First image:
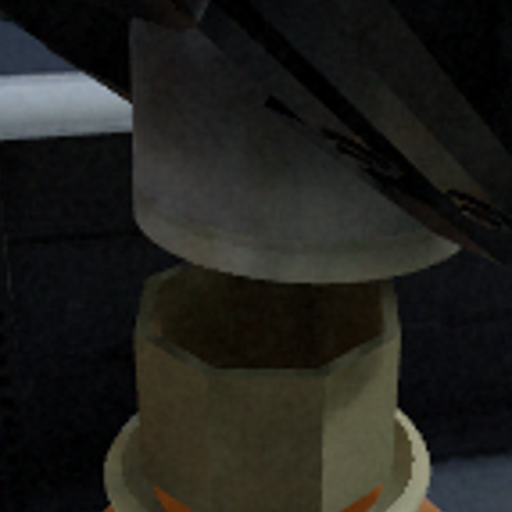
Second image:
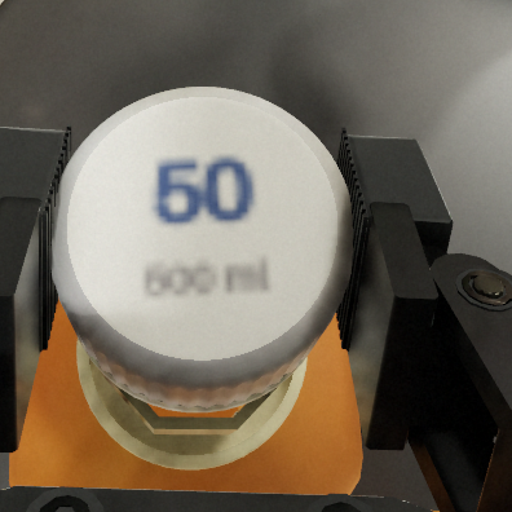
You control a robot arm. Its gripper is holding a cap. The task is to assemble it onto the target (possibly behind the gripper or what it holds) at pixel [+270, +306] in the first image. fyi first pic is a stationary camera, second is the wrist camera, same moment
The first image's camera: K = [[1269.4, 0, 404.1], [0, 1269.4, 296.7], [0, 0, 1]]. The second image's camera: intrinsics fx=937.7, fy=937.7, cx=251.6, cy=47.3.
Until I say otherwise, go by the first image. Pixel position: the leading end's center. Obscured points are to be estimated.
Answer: [305, 211]
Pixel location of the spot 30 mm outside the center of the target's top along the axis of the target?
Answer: [270, 1]
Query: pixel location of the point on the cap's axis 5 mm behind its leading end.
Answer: [307, 162]
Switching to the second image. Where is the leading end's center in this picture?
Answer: [199, 271]
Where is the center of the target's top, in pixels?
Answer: [198, 324]
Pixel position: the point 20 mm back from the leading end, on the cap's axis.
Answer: [203, 221]
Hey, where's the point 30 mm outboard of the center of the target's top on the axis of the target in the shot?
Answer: [210, 279]
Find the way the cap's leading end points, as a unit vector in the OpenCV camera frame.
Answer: [-0.07, 0.46, 0.88]
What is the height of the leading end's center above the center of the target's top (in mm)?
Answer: 8.4 mm
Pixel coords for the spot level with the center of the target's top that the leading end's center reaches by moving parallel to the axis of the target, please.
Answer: [197, 284]
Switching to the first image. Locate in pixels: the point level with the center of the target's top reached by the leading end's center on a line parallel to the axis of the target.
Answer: [304, 287]
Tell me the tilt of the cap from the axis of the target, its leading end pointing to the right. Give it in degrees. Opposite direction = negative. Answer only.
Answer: -1.4
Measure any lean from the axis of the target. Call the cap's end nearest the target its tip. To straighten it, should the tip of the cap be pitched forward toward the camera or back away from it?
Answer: The tip should be pitched back away from the camera.
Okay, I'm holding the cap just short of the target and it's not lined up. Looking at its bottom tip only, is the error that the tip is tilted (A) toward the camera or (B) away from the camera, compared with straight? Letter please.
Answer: A
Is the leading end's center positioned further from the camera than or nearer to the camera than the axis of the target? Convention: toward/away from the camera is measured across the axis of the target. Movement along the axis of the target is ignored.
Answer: further
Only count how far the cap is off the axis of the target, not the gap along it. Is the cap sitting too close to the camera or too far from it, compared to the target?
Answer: Too far
